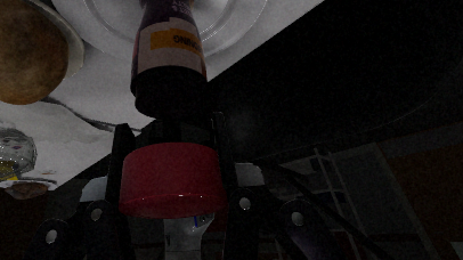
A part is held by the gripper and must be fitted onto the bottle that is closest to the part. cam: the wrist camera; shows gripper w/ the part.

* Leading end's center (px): [172, 162]
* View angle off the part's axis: 71°
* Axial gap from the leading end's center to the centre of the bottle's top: 33.0 mm
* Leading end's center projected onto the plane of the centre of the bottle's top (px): [170, 105]
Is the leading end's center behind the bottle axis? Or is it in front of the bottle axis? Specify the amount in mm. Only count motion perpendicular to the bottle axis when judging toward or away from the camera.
0.4 mm in front
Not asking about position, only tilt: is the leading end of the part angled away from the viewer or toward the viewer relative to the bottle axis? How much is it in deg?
5° away
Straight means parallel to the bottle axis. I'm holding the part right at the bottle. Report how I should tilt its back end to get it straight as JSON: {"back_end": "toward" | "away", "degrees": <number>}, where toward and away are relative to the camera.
{"back_end": "away", "degrees": 5}
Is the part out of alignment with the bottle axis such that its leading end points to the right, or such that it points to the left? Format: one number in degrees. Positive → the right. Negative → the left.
0
